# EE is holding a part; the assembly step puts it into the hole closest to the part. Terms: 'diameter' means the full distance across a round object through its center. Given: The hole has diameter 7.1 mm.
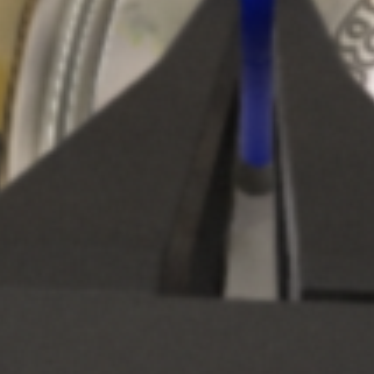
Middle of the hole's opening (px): (255, 178)
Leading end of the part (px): (259, 150)
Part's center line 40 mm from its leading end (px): (257, 23)
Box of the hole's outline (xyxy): [234, 160, 277, 196]
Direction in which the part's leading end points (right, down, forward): [0.02, 0.45, 0.89]
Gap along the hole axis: 0.5 cm
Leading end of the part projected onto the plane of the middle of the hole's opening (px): (255, 168)

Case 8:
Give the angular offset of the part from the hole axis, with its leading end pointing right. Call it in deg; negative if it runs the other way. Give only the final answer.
6

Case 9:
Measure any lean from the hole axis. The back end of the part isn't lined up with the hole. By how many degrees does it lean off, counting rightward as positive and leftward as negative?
-6°

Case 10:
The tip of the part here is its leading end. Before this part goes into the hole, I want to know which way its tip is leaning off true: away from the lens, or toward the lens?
Away from the lens

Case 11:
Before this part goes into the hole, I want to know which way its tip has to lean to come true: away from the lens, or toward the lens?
Toward the lens

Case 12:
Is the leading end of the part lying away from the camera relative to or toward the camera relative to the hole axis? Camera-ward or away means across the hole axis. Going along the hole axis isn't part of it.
Away

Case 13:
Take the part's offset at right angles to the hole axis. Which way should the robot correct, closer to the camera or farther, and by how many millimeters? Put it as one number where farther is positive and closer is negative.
-2 mm
